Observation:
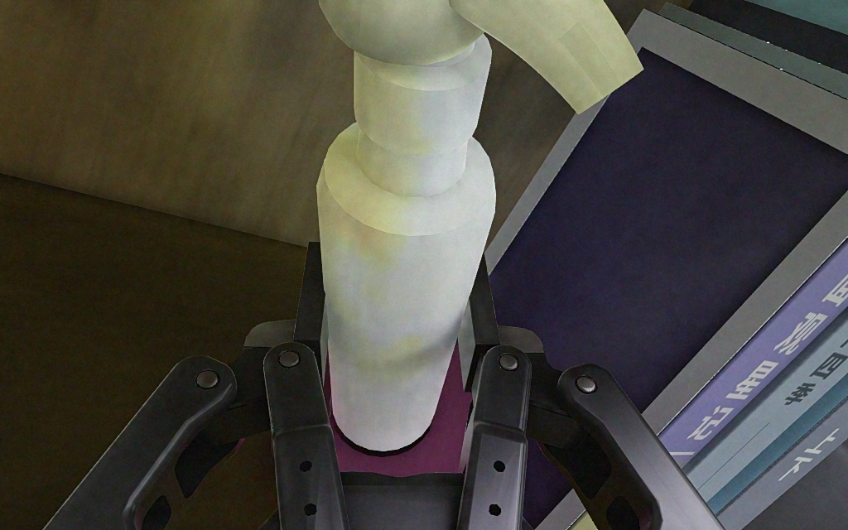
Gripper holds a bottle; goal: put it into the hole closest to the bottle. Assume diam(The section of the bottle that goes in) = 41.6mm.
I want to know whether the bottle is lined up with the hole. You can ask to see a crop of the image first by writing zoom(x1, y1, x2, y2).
zoom(170, 110, 590, 530)
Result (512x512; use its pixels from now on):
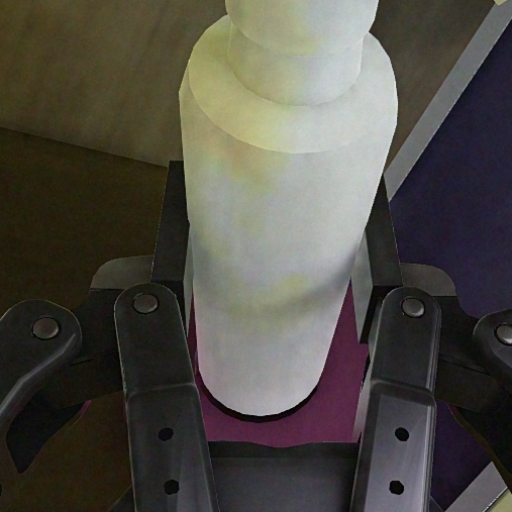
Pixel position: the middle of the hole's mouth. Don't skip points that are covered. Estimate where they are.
[260, 358]
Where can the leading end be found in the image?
[261, 354]
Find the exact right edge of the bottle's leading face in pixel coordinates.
[324, 363]
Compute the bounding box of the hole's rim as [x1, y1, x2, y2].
[194, 299, 325, 423]
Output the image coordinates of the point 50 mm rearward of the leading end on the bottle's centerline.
[271, 282]
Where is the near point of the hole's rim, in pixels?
[249, 423]
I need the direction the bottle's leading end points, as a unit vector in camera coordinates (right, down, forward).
[-0.10, 0.58, 0.81]
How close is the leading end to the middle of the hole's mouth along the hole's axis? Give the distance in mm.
1.7 mm
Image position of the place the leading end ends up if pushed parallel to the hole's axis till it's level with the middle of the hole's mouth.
[261, 355]
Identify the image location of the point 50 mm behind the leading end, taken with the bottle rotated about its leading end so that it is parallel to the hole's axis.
[273, 285]
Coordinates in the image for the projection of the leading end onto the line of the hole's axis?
[260, 356]
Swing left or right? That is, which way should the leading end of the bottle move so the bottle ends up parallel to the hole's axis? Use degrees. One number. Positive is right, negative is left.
-1
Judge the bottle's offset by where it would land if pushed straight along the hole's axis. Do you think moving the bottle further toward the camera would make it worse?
No
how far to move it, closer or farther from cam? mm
closer, 0.8 mm
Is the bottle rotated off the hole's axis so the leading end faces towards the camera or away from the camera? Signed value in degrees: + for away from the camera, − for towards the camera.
-1
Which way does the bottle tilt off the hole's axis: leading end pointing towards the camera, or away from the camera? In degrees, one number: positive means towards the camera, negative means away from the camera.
+1
